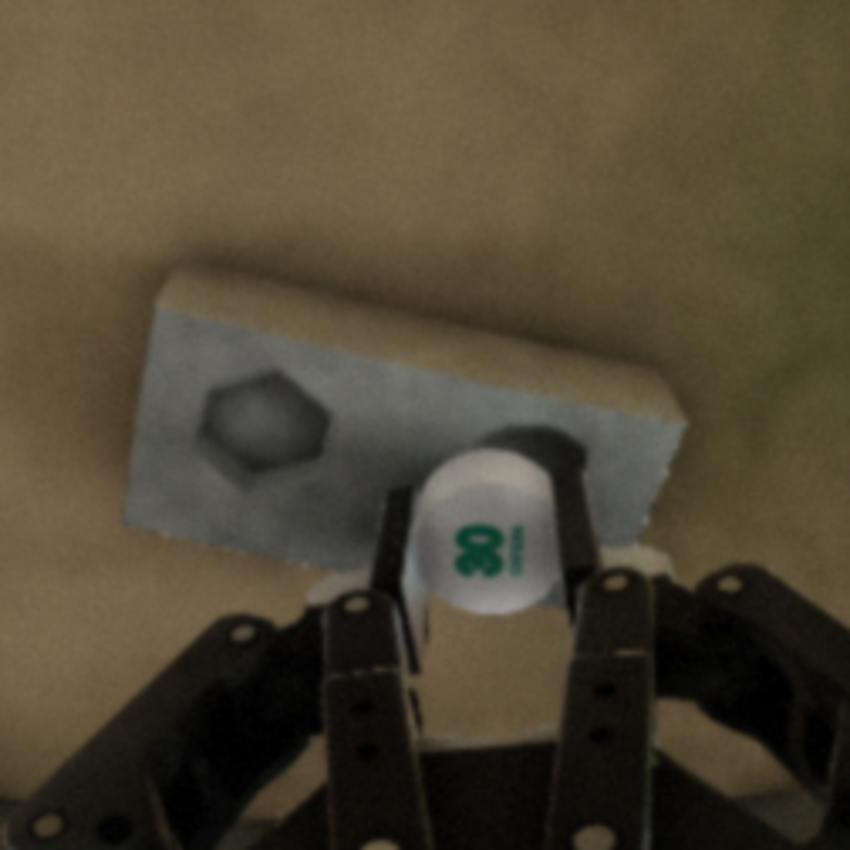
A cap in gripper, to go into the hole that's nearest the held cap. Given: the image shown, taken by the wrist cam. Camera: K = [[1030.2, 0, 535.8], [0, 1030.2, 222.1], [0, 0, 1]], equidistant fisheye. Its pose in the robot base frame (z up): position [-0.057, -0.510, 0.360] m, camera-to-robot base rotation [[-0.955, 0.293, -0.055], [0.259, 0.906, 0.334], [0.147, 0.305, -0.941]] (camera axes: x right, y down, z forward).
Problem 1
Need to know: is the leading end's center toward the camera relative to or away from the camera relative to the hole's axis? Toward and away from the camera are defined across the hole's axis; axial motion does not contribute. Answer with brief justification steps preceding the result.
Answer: Leading end at (489, 515), hole at (521, 488)
Gap along the axis ≈ 5.0 mm
Pushed straight in, it lands at (487, 502)
Its miss has a component of 6.3 px away from the camera
Scale that way ≈ 3.92 px/mm
Offset = 6.3 / 3.92 = 1.6 mm
Answer: Away

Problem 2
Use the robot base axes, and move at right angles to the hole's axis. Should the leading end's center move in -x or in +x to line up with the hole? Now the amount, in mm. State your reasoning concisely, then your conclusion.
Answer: Move right ≈ 7.8 mm, along [-1.00, 0.10, 0.00]
Move away from the camera ≈ -1.6 mm, along [0.10, 1.00, 0.00]
x: 7.8 × -1.0 + -1.6 × 0.1 = -8.0 mm
Answer: -x, 8.0 mm

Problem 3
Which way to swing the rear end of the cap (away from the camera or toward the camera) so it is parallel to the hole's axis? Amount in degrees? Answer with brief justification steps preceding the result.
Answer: Leading end at (489, 515)
10 mm back along its center line: (490, 537)
If it were straight, that would be at (495, 542)
The difference has a component of 5.7 px toward the camera
At about 4.04 px/mm, that's 5.7 / 4.04 = 1.4 mm
Its rear end leans asin(1.4 / 10) = 8° that way, so its leading end points away from the camera
Answer: Away, 8 deg

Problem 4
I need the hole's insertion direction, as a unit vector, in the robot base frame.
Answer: [0.00, 0.00, -1.00]

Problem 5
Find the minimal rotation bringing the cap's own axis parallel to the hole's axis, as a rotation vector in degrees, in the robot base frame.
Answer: [-9, -3, 0]

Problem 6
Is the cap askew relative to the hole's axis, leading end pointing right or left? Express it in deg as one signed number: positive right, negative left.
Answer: 4

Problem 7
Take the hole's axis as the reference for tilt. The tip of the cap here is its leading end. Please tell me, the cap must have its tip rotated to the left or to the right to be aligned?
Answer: To the left.
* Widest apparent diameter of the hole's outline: 148 px
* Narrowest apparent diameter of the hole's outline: 122 px
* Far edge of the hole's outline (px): (534, 545)
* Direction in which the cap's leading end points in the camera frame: [-0.06, -0.18, 0.98]
